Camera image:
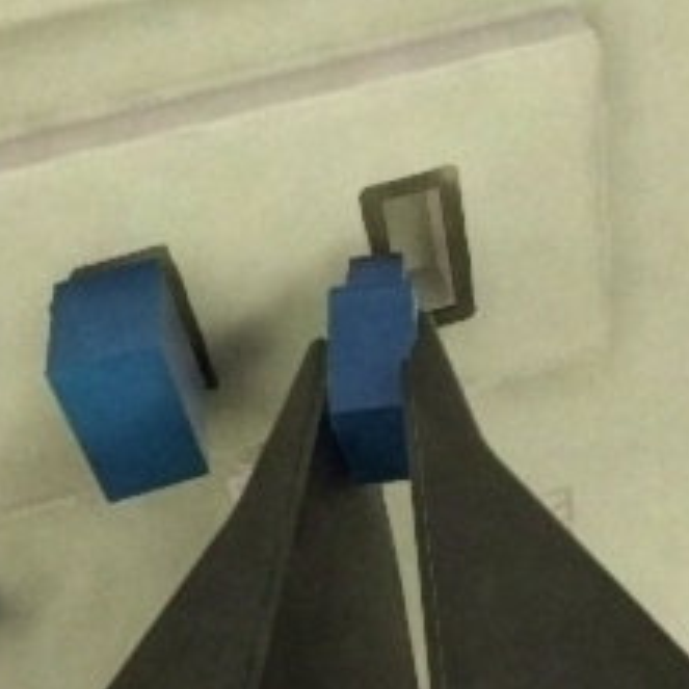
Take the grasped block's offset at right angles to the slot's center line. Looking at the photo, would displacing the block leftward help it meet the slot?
No

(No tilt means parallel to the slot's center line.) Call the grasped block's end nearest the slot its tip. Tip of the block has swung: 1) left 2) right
2

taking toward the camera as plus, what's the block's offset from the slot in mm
-3.1 mm

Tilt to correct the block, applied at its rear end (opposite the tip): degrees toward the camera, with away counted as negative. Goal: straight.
-12°

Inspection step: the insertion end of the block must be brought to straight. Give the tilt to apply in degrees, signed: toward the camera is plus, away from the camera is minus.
12°

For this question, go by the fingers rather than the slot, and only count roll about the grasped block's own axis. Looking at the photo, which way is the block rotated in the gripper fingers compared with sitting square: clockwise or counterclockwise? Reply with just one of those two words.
clockwise

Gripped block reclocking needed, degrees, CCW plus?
+10°

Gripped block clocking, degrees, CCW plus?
-10°
